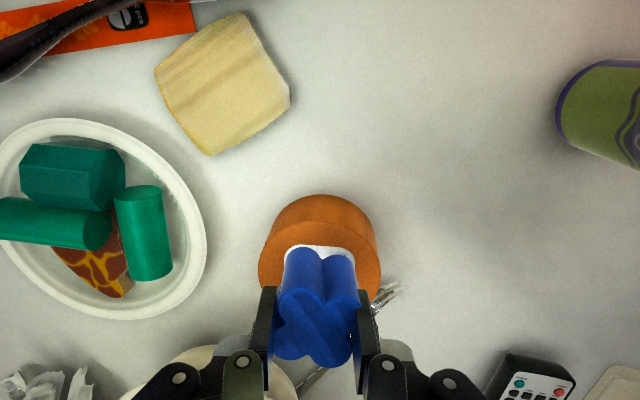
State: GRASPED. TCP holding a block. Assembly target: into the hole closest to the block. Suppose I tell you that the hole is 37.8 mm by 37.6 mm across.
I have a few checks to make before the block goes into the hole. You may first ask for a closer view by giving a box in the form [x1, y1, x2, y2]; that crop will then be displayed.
[210, 150, 440, 380]
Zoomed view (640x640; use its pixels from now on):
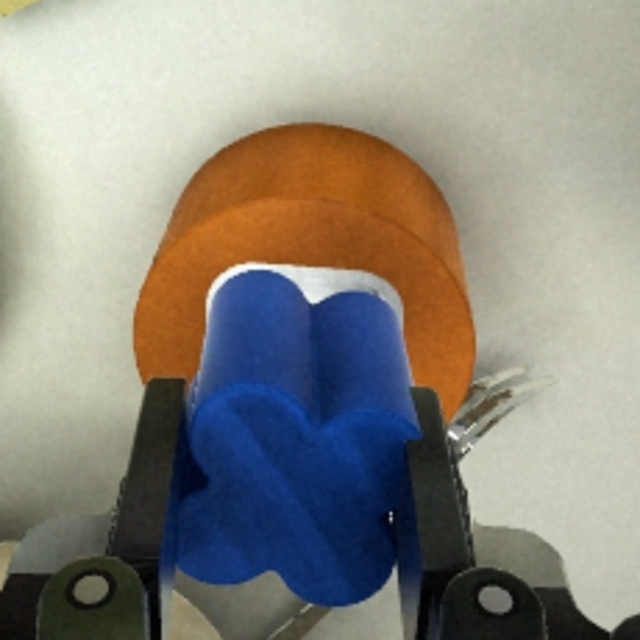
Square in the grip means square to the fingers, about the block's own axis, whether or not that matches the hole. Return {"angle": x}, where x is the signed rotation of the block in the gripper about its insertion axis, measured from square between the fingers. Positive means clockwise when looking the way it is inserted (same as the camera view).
{"angle": 12}
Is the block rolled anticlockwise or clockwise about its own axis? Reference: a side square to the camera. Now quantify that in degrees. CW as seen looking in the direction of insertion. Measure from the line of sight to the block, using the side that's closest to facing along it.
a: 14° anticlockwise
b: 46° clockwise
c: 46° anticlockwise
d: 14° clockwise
d
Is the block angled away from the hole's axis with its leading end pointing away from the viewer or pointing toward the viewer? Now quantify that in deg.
away, 6°
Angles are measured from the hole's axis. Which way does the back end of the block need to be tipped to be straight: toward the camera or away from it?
The back end needs to be tipped away from the camera.
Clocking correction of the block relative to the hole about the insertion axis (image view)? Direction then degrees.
CCW 11 deg
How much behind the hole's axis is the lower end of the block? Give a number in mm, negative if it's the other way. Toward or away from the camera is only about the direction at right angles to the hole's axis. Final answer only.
-16.1
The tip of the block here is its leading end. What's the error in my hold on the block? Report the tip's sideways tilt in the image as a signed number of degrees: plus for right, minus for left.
-3°
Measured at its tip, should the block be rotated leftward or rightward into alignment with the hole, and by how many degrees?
Rightward, 3°
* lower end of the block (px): [294, 364]
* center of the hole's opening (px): [302, 351]
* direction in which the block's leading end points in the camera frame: [-0.01, -0.30, 0.95]
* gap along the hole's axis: 27.3 mm
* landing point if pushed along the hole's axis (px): [303, 288]
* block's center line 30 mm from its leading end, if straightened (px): [280, 477]
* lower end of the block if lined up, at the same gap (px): [293, 434]
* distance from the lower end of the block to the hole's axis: 16.2 mm
